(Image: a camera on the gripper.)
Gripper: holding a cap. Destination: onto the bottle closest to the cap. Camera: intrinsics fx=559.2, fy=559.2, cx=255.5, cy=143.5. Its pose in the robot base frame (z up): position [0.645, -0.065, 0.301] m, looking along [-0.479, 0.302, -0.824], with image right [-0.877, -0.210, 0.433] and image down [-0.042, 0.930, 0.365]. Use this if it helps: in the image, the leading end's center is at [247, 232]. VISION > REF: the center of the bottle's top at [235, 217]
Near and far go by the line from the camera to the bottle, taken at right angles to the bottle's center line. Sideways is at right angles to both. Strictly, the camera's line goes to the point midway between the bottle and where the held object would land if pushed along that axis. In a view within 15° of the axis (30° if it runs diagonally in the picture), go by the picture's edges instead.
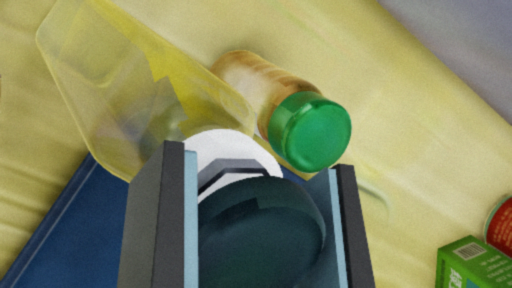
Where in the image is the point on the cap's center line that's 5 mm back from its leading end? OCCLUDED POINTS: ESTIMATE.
[253, 246]
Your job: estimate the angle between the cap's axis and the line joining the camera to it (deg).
44°
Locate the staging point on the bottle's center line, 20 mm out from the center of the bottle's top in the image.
[274, 263]
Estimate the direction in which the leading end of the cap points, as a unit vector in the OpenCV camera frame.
[-0.29, -0.52, 0.80]
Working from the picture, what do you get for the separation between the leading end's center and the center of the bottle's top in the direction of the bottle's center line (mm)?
6.8 mm
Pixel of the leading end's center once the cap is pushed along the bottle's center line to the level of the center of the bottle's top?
[235, 217]
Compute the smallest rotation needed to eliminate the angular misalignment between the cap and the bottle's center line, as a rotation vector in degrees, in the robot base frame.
[11, -6, 0]
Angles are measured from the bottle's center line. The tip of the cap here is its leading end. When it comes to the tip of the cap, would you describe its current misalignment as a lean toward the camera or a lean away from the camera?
Toward
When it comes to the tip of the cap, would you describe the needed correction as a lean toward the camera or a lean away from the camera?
Away
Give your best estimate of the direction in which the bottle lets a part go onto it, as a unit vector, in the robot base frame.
[0.00, 0.00, -1.00]
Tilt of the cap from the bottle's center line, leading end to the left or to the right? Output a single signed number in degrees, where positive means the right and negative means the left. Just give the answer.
12
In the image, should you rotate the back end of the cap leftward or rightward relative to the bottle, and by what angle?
Rightward, 12°
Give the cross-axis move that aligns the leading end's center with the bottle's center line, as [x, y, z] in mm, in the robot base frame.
[0.0, -0.2, 0.0]
